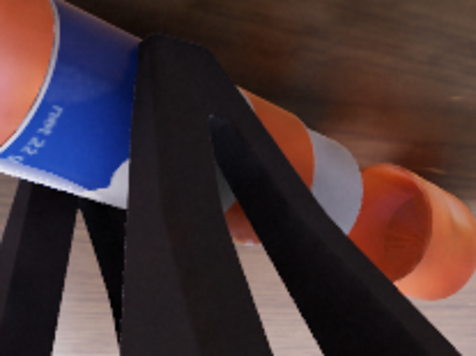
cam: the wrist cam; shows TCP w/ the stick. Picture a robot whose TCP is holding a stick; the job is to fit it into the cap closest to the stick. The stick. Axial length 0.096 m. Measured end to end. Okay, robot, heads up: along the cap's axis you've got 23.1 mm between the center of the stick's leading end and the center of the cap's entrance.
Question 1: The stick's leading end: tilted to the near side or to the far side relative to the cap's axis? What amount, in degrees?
0.7° to the near side
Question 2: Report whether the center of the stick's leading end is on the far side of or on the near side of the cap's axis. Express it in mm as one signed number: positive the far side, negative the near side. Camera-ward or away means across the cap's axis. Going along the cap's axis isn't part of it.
2
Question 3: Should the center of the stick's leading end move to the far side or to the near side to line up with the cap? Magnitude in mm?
2 mm to the near side
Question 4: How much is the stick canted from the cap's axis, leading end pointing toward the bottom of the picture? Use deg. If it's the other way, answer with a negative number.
-0.6
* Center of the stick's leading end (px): [313, 195]
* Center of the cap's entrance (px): [377, 222]
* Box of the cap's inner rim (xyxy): [330, 167, 428, 280]
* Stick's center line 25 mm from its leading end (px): [236, 164]
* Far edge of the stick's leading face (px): [272, 178]
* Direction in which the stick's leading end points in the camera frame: [0.66, 0.40, 0.63]
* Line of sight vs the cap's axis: 32.6°
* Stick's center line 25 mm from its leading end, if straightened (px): [237, 164]
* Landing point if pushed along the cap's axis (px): [371, 219]
